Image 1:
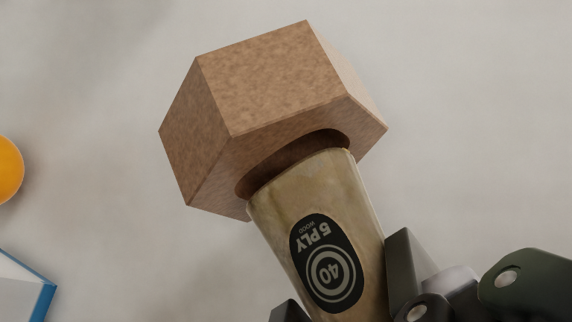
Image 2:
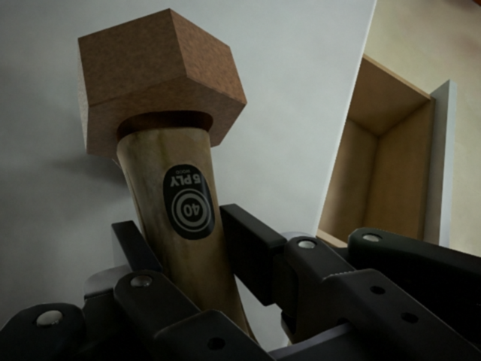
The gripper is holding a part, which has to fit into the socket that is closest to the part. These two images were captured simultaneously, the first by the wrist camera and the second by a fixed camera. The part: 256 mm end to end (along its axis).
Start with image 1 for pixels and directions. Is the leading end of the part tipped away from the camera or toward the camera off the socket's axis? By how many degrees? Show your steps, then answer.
Leading end at [297, 179]
30 mm back along its center line: [342, 272]
If it were straight, that would be at [342, 271]
The difference has a component of 0.8 px away from the camera
At about 0.95 px/mm, that's 0.8 / 0.95 = 0.8 mm
Its back end leans asin(0.8 / 30) = 2° that way, so its leading end points toward the camera
Final answer: Toward, 2°

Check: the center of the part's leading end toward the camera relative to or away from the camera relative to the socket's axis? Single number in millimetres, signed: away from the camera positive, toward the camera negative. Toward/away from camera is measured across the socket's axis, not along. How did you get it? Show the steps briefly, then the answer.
Image 1: leading end at [297, 179], socket at [291, 166]
Image 2: leading end at [163, 140], socket at [166, 129]
Let g be the gap along the axis, d the offset away from image 1's camera, and s the offset to the right in image 1
s ≈ 0.0 mm
In image 1 it looks 4.0 mm out along the axis: 0.9 g + 0.43 d = 4.0
In image 2 it looks -1.9 mm across the axis (right is positive): -0.59 d + 0.81 s = -1.9
Solving: g = 2.9 mm, d = 3.2 mm
Final answer: 3.2
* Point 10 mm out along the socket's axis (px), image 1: [305, 196]
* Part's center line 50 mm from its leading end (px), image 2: [191, 273]
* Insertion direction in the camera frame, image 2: [-0.26, -0.91, 0.32]
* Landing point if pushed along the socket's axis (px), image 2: [162, 133]
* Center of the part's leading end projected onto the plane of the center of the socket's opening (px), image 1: [293, 171]
